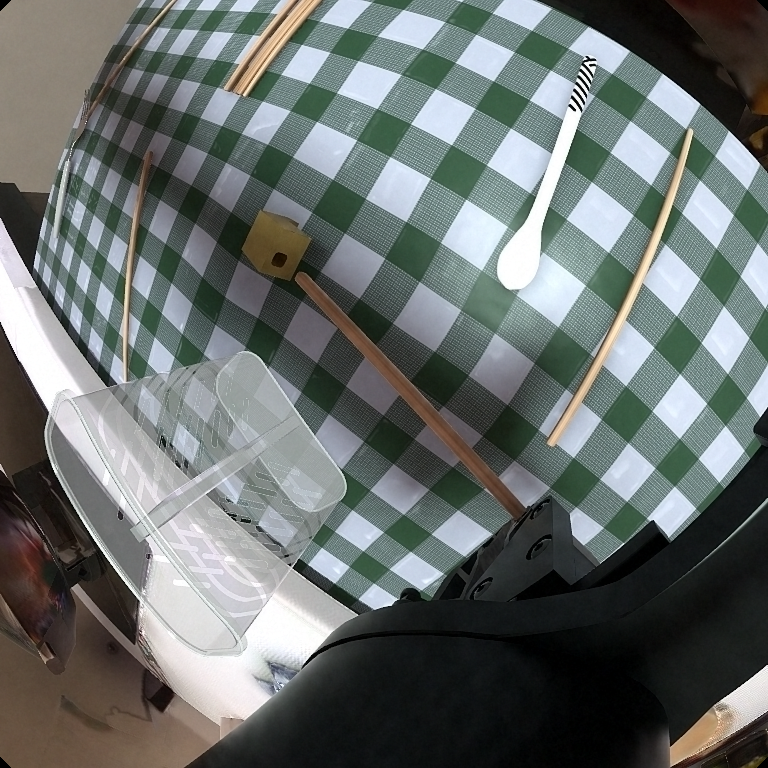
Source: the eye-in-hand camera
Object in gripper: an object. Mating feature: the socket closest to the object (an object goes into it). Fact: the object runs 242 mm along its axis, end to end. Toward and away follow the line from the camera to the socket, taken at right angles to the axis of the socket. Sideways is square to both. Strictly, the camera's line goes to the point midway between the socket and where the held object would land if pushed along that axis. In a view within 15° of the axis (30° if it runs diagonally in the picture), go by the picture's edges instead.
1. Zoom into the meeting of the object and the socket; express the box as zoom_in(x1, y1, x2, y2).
zoom_in(240, 230, 340, 330)
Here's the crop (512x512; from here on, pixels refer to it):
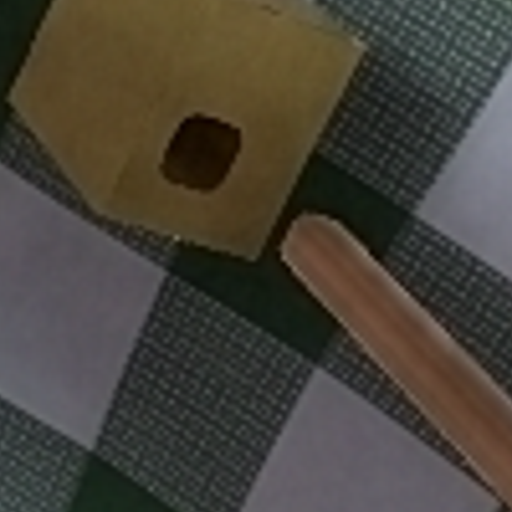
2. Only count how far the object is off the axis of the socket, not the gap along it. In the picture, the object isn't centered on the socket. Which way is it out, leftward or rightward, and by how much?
Rightward, 2.0 mm
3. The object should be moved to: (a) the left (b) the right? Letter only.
a
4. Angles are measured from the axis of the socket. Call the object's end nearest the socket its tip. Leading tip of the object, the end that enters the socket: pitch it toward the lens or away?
Away
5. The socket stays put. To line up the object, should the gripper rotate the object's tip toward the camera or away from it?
Rotate the tip 12° away from the camera.
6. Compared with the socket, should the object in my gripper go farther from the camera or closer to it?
It should go closer to the camera.
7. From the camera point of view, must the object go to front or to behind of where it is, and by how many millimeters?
To front, 3.8 mm
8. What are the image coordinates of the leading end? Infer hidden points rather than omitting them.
x=304, y=234
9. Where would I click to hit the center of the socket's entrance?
x=201, y=153
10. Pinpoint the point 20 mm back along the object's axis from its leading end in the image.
x=404, y=340
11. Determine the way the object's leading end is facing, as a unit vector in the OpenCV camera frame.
[-0.63, -0.69, 0.36]
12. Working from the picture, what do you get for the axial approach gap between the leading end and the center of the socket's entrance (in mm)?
20.8 mm
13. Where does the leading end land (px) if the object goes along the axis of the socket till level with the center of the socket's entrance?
x=233, y=161
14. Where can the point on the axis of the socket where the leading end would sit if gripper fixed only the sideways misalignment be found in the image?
x=270, y=226
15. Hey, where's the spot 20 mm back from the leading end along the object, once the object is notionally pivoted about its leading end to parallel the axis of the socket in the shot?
x=385, y=316
